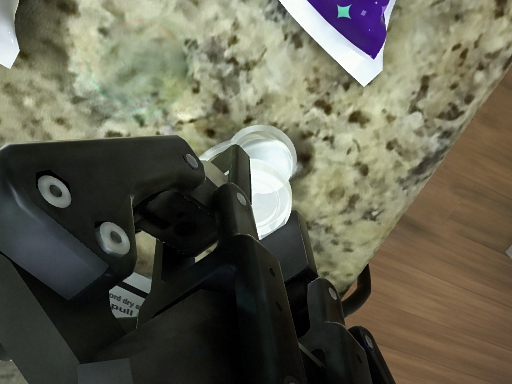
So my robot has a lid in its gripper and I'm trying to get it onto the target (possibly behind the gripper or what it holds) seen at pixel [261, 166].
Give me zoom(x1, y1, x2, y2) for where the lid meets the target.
zoom(150, 60, 330, 240)
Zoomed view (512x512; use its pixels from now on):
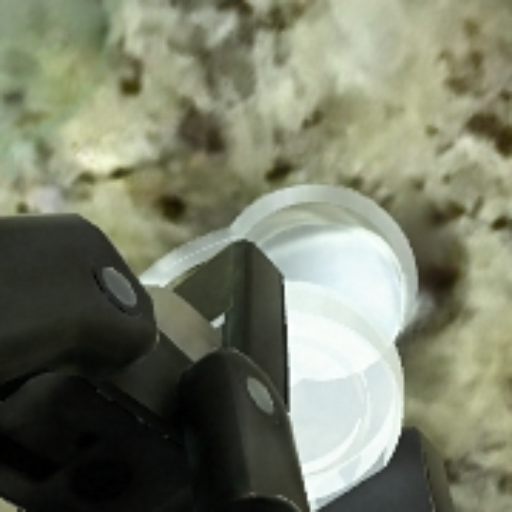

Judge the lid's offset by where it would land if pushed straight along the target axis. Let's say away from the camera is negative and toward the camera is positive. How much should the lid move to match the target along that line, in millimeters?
+1.3 mm

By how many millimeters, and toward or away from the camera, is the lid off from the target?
1.3 mm away from the camera.

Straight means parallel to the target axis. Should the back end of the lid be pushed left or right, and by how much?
Right, 4°

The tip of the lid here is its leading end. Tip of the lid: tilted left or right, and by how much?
Right by 4°

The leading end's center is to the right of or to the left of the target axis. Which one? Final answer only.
Left

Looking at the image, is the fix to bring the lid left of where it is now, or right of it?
The fix is to bring it right.

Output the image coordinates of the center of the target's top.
(318, 304)

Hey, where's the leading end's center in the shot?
(284, 387)

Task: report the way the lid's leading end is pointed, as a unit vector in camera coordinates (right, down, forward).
[0.02, -0.51, 0.86]

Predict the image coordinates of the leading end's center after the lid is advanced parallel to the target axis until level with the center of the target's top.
(278, 316)
